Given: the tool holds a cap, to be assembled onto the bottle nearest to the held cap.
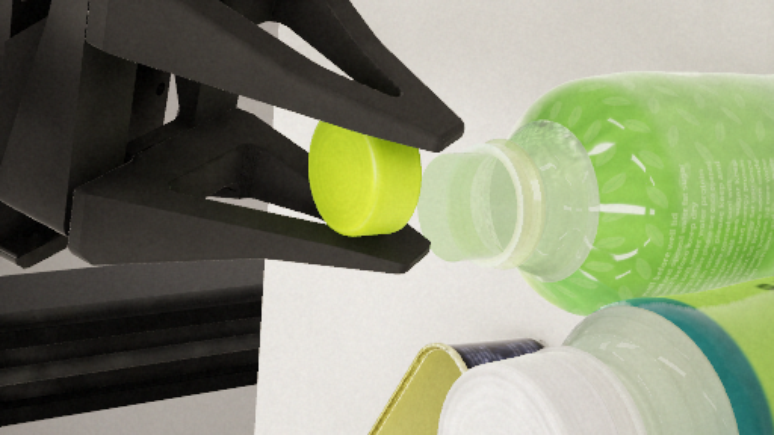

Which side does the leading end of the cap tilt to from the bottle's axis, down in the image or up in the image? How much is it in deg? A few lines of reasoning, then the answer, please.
Leading end at (382, 168)
10 mm back along its center line: (346, 171)
If it were straight, that would be at (345, 170)
The difference has a component of 1.0 px down in the image
At about 4.42 px/mm, that's 1.0 / 4.42 = 0.2 mm
Its tail end leans asin(0.2 / 10) = 1° that way, so its leading end points up in the image
=> up, 1 deg
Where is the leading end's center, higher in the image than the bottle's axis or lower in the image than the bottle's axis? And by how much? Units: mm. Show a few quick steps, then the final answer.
Leading end at (382, 168), bottle at (448, 207)
Gap along the axis ≈ 14.7 mm
Pushed straight on, it lands at (434, 165)
Its miss has a component of 43.4 px up in the image
Scale that way ≈ 4.23 px/mm
Offset = 43.4 / 4.23 = 10.3 mm
=> higher, 10.3 mm
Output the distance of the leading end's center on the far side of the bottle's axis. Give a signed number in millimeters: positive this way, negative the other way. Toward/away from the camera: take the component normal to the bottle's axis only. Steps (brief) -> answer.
Leading end at (382, 168), bottle at (448, 207)
Gap along the axis ≈ 14.7 mm
Pushed straight on, it lands at (434, 165)
Its miss has a component of 10.6 px farther from the camera
Scale that way ≈ 2.48 px/mm
Offset = 10.6 / 2.48 = 4.3 mm
=> 4.3
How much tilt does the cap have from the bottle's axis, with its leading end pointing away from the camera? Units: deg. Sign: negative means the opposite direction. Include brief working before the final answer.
If it were straight, the cap would be seen about 57° from end-on
It's seen about 55° from end-on
Its tail end leans 57 - 55 = 2° closer to the camera, so its leading end points farther from the camera
=> 2
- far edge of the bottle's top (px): (416, 209)
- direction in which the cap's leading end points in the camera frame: [0.82, -0.09, 0.57]
